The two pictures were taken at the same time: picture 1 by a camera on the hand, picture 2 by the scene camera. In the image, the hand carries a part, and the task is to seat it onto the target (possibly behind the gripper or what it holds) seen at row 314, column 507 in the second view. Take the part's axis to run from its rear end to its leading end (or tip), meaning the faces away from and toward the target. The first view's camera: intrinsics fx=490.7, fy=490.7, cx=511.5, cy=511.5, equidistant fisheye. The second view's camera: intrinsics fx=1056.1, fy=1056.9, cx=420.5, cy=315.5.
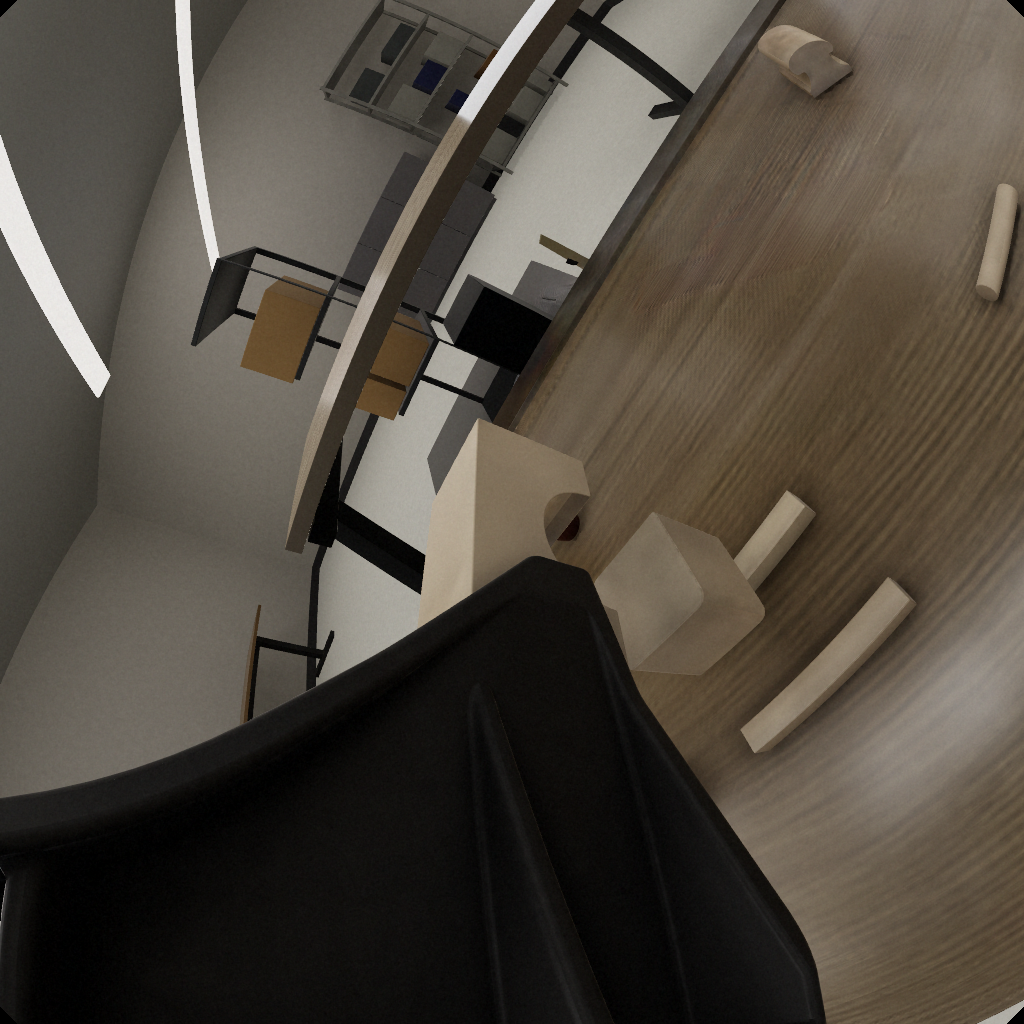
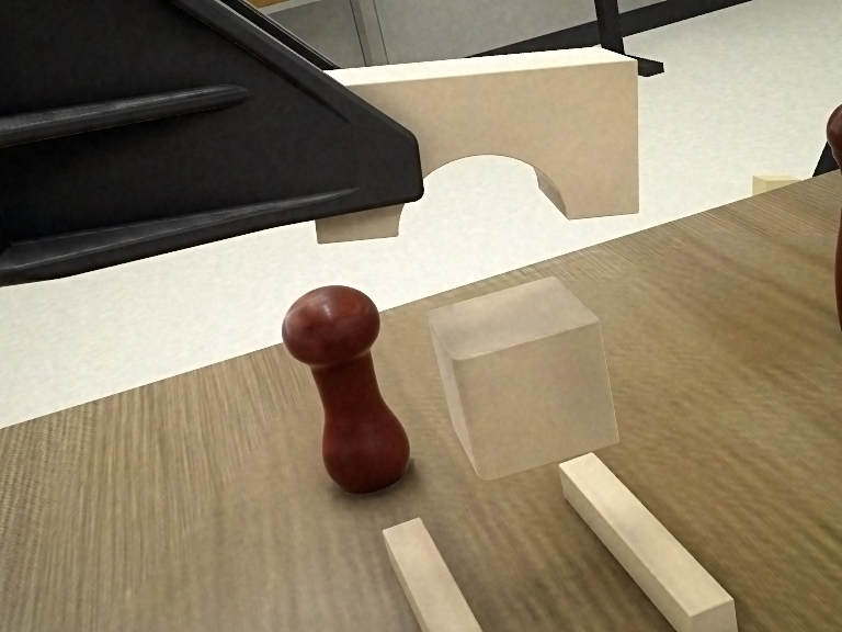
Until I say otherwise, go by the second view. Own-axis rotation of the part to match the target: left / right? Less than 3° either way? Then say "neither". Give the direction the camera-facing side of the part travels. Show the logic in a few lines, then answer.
Across its leading end, its midline runs from (318, 226) to (619, 197)
Matched to the target, that would run from (318, 229) to (615, 194)
So it's rolled about 6° left
Final answer: right
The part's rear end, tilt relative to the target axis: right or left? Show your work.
Leading end at (470, 211)
20 mm back along its center line: (463, 112)
If it were straight, that would be at (449, 116)
The difference has a component of 14.5 px right
At about 5.11 px/mm, that's 14.5 / 5.11 = 2.8 mm
Its rear end leans asin(2.8 / 20) = 8° that way, so its leading end points left
Final answer: right
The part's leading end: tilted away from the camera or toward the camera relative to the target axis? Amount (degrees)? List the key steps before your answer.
If it were straight, the part would be seen about 72° from end-on
It's seen about 76° from end-on
Its rear end leans 76 - 72 = 4° away from the camera, so its leading end points toward the camera
Final answer: 4° toward
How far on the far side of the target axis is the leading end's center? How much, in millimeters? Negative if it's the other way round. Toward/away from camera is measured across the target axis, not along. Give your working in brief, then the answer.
The second view: leading end at (470, 211), target at (507, 314)
The first view: leading end at (567, 591), target at (642, 589)
Let g be the gap along the axis, d the offset away from the second view's camera, and s the offset to the right in the second view
s ≈ -3.2 mm
In the second view it looks 22.0 mm out along the axis: 0.91 g + 0.41 d = 22.0
In the first view it looks 4.3 mm across the axis (down is positive): 0.66 d - 0.75 s = 4.3
Solving: g = 22.9 mm, d = 2.9 mm
Final answer: 2.9
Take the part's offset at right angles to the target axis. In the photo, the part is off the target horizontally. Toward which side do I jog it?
The right side
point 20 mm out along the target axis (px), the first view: (581, 574)
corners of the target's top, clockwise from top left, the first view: (652, 509), (707, 598), (629, 672), (590, 582)
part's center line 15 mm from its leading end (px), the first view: (506, 572)
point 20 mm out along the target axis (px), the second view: (489, 225)
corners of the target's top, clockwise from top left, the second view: (424, 310), (556, 273), (600, 318), (452, 361)
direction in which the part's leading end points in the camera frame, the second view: [0.08, 0.94, 0.33]
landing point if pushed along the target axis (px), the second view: (491, 312)
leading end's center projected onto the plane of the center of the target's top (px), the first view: (638, 606)
